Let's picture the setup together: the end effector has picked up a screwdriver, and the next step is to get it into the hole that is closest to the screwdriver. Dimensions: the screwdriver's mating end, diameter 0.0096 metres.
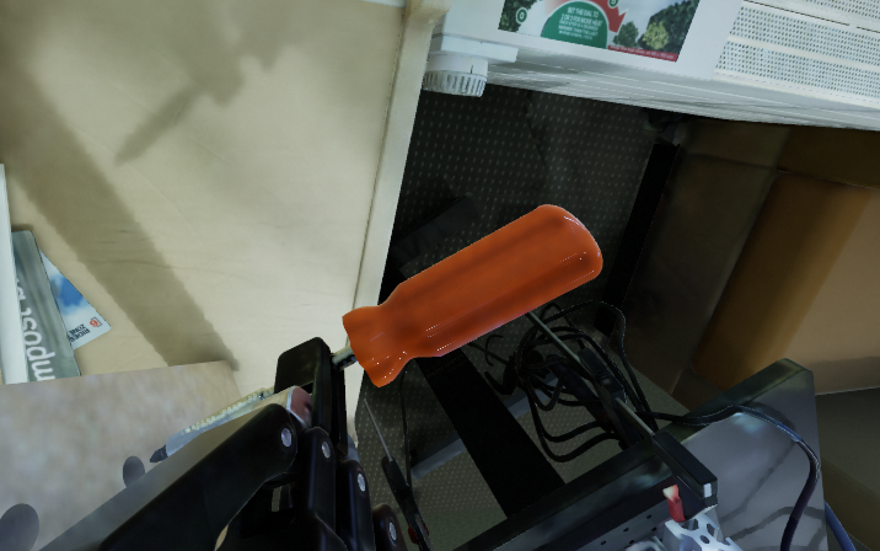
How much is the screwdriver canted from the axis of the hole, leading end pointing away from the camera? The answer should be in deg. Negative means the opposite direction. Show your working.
If it were straight, the screwdriver would be seen about 54° from end-on
It's seen about 46° from end-on
Its back end leans 54 - 46 = 8° nearer to the camera, so its leading end points further from the camera
=> +8
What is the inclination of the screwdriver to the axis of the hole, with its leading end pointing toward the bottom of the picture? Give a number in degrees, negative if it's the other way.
-1
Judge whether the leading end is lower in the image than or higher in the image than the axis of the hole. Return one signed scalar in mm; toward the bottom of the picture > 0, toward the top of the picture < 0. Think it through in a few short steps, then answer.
Leading end at [150, 460], hole at [134, 473]
Gap along the axis ≈ 8.5 mm
Pushed straight in, it lands at [133, 470]
Its miss has a component of 3.2 px toward the top of the picture
Scale that way ≈ 2.61 px/mm
Offset = 3.2 / 2.61 = 1.2 mm
=> -1.2
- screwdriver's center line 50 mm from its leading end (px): [246, 410]
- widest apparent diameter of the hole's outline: 37 px
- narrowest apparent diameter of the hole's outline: 23 px
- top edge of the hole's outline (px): [129, 456]
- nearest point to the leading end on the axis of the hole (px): [151, 463]
